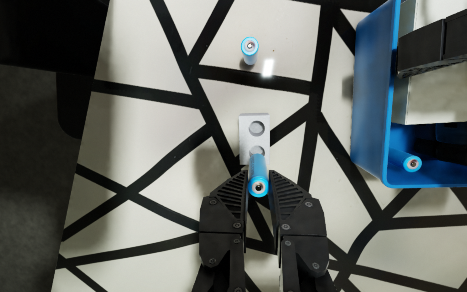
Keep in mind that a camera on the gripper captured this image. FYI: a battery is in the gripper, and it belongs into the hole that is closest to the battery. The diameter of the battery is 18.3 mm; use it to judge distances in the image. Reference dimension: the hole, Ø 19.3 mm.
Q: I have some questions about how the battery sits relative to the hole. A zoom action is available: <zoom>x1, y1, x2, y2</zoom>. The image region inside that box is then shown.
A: <zoom>210, 120, 310, 220</zoom>
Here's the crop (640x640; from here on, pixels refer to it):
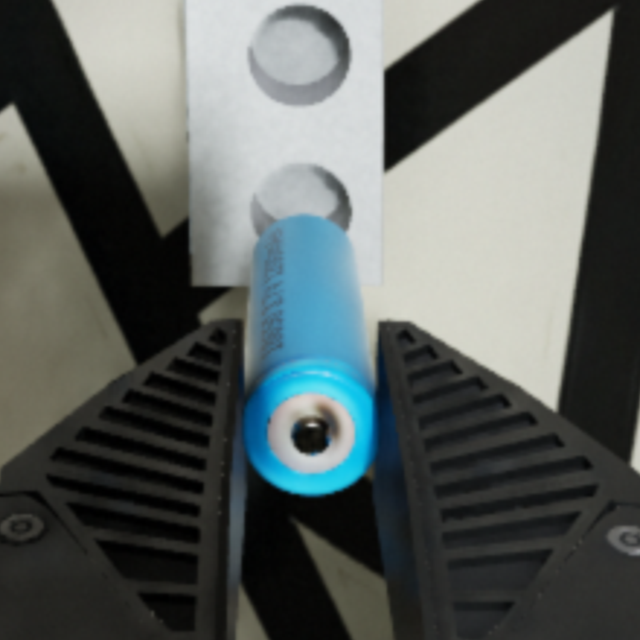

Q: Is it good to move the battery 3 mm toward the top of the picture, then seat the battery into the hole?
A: No. Tilt the battery's rear end 3.5° toward the top of the picture, pivoting on its leading end. Then make that move, and guide it straight in.

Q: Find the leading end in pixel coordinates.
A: x=303, y=263

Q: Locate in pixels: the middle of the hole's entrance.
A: x=300, y=212

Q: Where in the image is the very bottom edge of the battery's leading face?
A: x=302, y=312

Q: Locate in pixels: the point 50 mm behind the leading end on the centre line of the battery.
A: x=308, y=380

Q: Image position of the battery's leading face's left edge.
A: x=251, y=261

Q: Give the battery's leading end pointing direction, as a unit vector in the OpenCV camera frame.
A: [0.09, -0.27, 0.96]

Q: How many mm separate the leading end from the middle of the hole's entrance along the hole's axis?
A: Unclear when looking along the axis: roughly 10 to 38 mm. A look from the side would settle it.

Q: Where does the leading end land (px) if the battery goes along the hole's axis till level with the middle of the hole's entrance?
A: x=301, y=226

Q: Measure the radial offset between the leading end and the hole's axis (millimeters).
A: 3 mm

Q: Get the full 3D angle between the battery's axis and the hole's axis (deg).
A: 3.5°
